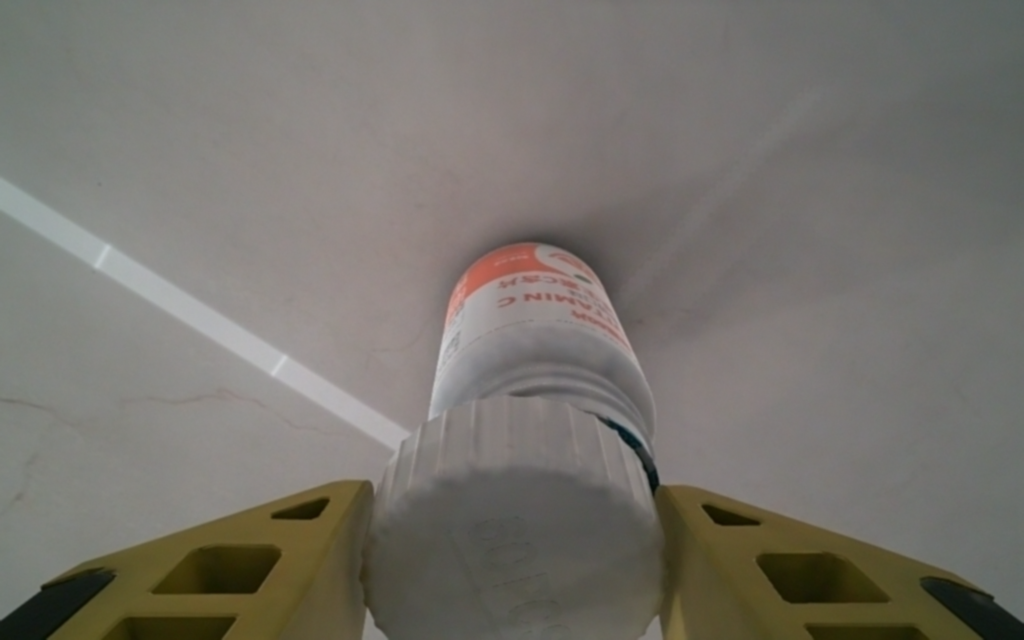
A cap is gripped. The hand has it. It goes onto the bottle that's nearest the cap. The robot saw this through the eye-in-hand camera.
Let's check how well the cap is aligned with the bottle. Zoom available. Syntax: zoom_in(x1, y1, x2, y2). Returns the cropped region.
zoom_in(320, 100, 860, 640)
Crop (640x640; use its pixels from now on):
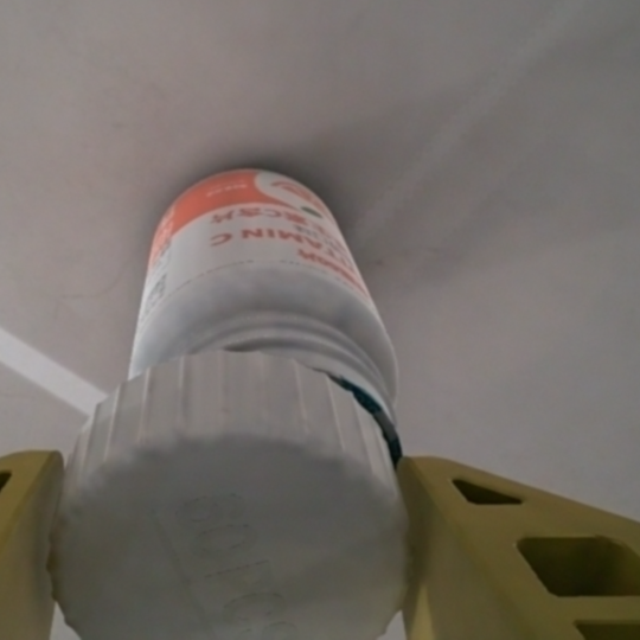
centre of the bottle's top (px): (274, 479)
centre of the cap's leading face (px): (229, 486)
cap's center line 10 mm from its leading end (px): (230, 544)
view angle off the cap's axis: 42°
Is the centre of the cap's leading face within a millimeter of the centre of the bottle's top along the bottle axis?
no
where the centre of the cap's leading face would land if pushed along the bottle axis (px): (228, 469)
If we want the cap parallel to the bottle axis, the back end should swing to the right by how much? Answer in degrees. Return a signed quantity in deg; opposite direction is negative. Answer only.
1
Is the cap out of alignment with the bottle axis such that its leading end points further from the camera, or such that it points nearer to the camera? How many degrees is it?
1° nearer
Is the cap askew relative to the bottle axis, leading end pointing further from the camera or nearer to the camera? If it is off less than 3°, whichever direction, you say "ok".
ok
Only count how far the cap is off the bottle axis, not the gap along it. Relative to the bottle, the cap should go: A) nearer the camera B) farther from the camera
B
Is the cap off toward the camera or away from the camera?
toward the camera
